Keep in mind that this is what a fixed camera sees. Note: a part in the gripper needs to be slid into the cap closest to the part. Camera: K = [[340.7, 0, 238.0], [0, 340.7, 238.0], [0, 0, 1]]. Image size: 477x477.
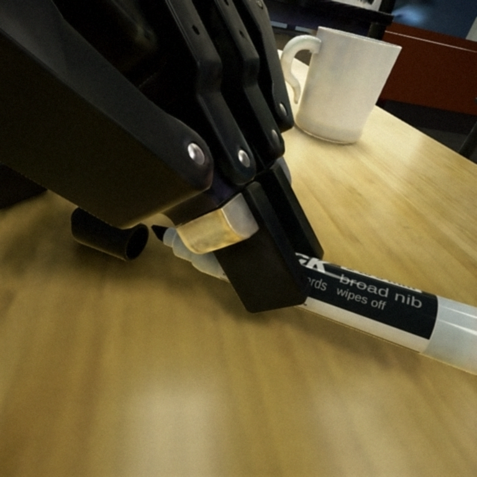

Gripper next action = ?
Tilt the part's tail end 4.8 degrees toward the bottom of the picture and 3.9 degrees away from the viewer, pivoting on its leading end. Move the part 7.4 mm toward the bottom of the picture and 2.8 mm away from the viewer. Then guide it straight in.
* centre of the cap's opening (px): [137, 243]
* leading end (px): [152, 228]
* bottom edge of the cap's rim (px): [129, 258]
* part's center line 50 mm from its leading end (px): [278, 271]
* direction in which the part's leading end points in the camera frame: [-0.91, -0.29, 0.29]
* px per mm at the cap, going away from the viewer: 1.3
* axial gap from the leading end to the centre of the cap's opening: 4.6 mm
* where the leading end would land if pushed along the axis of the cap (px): [142, 224]
